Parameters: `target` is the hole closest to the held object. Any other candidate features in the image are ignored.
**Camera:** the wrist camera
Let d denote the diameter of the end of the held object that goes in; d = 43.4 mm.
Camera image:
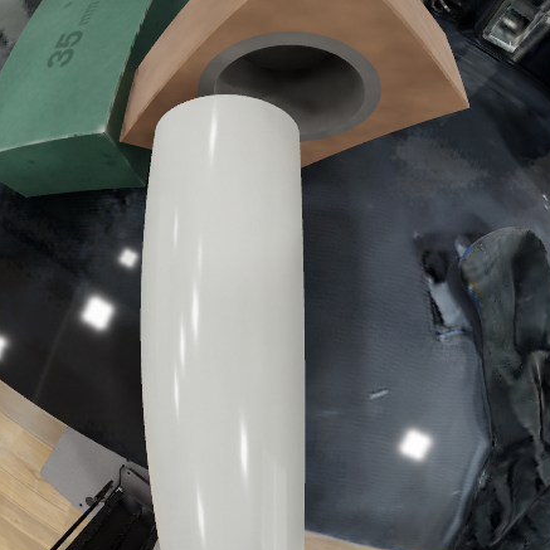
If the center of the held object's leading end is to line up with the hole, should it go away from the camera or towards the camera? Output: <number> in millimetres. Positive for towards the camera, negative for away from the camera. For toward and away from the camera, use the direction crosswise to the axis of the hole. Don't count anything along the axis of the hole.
8
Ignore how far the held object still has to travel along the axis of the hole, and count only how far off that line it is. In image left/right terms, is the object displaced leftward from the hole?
Yes
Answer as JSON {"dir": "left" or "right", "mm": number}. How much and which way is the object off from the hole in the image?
{"dir": "left", "mm": 18}
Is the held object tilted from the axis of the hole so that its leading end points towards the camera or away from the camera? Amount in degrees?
0 degrees
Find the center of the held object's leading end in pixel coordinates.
(227, 136)
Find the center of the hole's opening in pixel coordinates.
(289, 97)
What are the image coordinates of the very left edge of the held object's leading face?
(157, 140)
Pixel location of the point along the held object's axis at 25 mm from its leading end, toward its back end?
(223, 210)
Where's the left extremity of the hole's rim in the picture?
(214, 96)
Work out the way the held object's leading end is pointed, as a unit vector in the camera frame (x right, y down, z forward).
[-0.01, -1.00, 0.03]
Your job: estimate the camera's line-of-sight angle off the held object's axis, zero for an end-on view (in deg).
57 degrees
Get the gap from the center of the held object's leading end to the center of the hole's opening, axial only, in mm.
10 mm
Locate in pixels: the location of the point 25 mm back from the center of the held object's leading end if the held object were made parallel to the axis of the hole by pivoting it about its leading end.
(223, 210)
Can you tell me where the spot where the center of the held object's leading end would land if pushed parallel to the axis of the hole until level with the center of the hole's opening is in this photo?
(228, 111)
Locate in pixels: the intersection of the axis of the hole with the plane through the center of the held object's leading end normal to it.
(290, 122)
